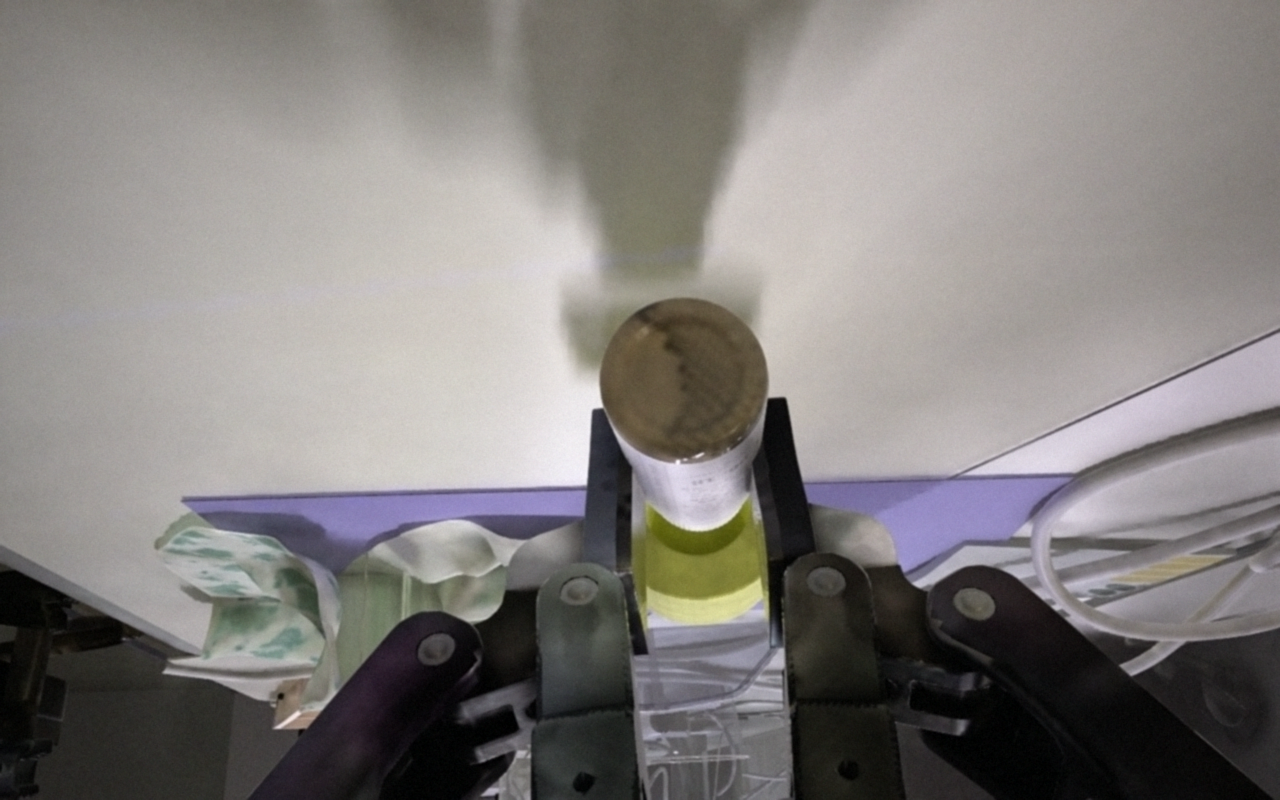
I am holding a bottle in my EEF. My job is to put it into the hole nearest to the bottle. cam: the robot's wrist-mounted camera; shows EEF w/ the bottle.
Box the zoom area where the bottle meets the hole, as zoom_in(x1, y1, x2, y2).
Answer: zoom_in(510, 270, 910, 670)
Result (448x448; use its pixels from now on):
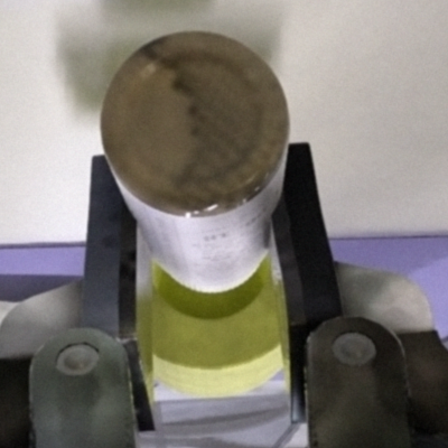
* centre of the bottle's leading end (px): [210, 237]
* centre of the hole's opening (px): [208, 258]
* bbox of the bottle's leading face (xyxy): [155, 183, 266, 293]
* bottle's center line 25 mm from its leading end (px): [206, 207]
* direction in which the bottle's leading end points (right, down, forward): [0.08, 0.28, 0.96]
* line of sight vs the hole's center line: 16°
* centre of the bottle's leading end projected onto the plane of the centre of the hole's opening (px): [212, 259]
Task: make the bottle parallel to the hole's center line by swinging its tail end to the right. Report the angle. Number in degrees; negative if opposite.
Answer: +1
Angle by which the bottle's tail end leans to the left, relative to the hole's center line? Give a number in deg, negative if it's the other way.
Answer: +1
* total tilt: 5°
